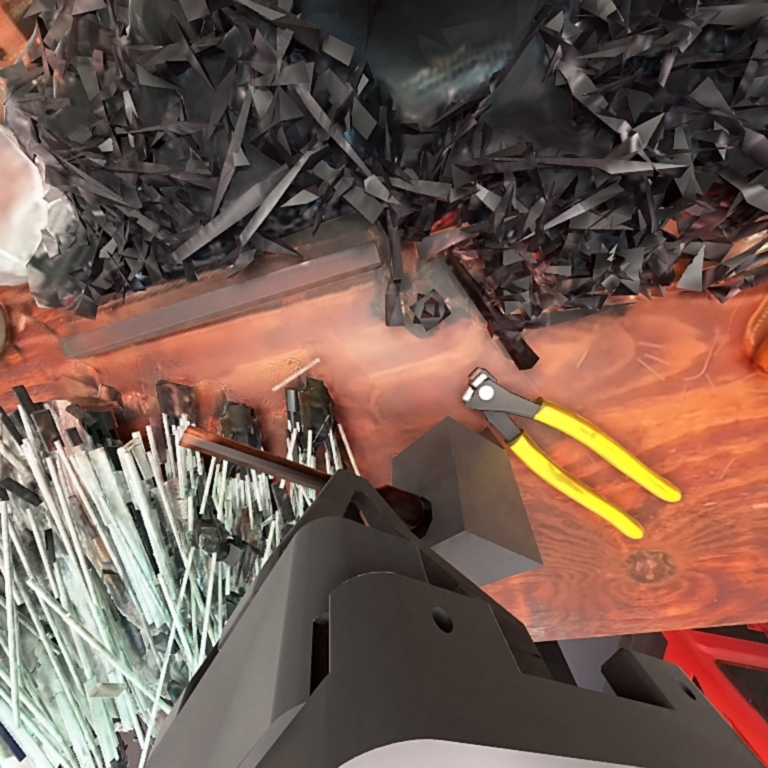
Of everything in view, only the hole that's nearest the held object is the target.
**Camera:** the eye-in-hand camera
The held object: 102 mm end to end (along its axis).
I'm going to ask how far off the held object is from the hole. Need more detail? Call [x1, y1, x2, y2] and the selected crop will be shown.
[310, 420, 500, 610]
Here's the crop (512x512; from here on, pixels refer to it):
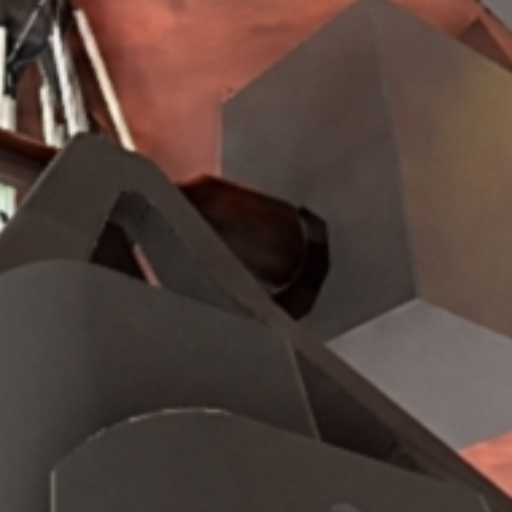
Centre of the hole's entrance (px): (290, 265)
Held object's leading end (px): (286, 252)
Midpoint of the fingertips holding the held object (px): (93, 180)
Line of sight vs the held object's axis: 56°
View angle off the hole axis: 53°
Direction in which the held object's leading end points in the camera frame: [0.84, 0.42, 0.35]
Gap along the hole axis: 0.14 cm
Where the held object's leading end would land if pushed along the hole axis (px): (292, 254)
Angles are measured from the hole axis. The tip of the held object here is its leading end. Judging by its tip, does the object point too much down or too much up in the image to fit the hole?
up
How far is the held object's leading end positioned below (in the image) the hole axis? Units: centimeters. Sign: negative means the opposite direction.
-0.18
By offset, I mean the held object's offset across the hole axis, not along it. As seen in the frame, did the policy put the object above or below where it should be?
Above
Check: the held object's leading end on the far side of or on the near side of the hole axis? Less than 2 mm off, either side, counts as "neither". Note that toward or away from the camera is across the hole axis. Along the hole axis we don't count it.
neither
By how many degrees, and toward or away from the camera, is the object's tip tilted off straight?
2 degrees, toward the camera.
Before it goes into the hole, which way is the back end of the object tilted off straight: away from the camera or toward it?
The back end is tilted 2° away from the camera.
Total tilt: 4°
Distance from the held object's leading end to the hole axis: 0.19 cm
